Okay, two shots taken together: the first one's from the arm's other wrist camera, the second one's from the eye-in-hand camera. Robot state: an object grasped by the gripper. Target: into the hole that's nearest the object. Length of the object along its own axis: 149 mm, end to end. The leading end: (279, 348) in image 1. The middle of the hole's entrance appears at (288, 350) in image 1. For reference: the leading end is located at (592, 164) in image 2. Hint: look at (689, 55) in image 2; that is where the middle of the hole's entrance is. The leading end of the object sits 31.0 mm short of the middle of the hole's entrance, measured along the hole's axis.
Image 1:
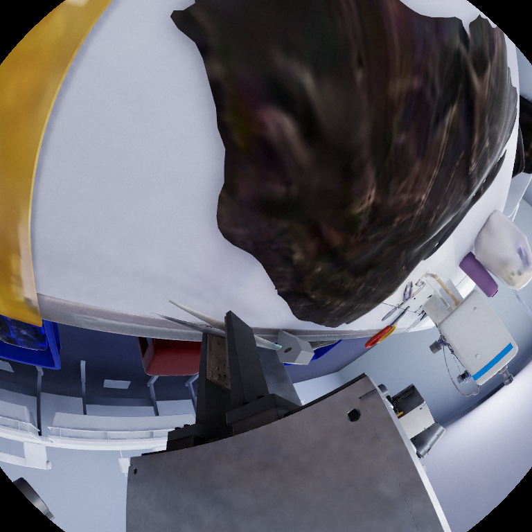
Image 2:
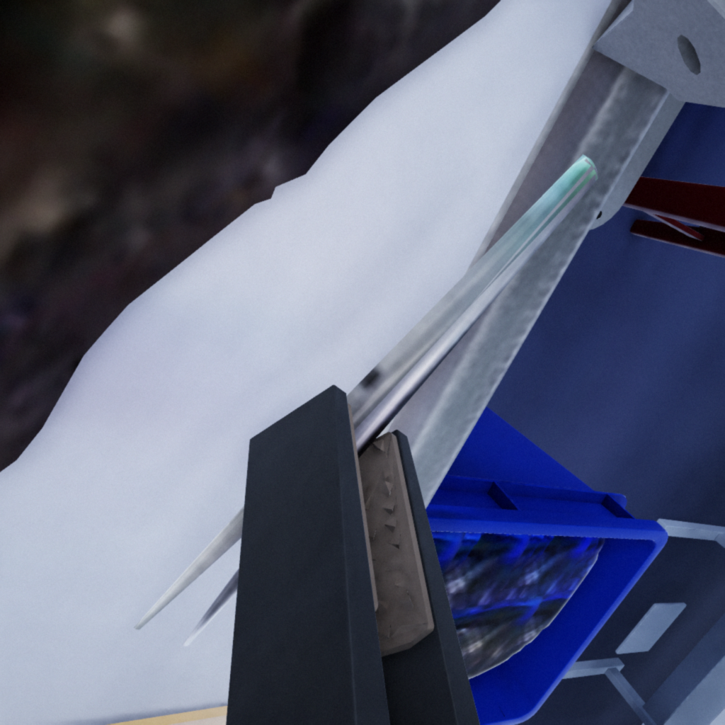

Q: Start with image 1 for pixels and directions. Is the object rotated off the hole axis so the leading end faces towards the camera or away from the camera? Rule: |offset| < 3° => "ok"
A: ok
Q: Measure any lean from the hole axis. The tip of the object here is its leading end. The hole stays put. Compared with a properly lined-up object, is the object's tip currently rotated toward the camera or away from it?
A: The tip is rotated 2.0° away from the camera.
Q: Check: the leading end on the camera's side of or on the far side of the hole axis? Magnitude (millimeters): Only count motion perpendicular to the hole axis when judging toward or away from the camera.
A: 5 mm to the camera's side
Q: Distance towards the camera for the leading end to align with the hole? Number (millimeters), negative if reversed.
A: -5
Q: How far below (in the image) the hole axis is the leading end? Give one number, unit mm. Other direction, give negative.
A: 0
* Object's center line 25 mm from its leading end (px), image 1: (267, 344)
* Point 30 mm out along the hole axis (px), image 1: (275, 346)
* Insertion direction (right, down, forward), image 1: [0.51, 0.42, 0.75]
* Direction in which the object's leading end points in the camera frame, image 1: [0.48, 0.43, 0.77]
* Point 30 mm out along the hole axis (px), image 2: (590, 166)
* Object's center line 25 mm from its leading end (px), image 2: (511, 253)
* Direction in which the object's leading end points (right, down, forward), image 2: [0.66, -0.74, -0.11]
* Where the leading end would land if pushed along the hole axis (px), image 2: (699, 44)
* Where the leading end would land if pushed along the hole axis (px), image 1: (291, 351)
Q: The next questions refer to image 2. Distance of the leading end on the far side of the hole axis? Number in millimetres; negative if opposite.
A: -5
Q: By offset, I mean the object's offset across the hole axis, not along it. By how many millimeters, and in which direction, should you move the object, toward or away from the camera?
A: 5 mm away from the camera
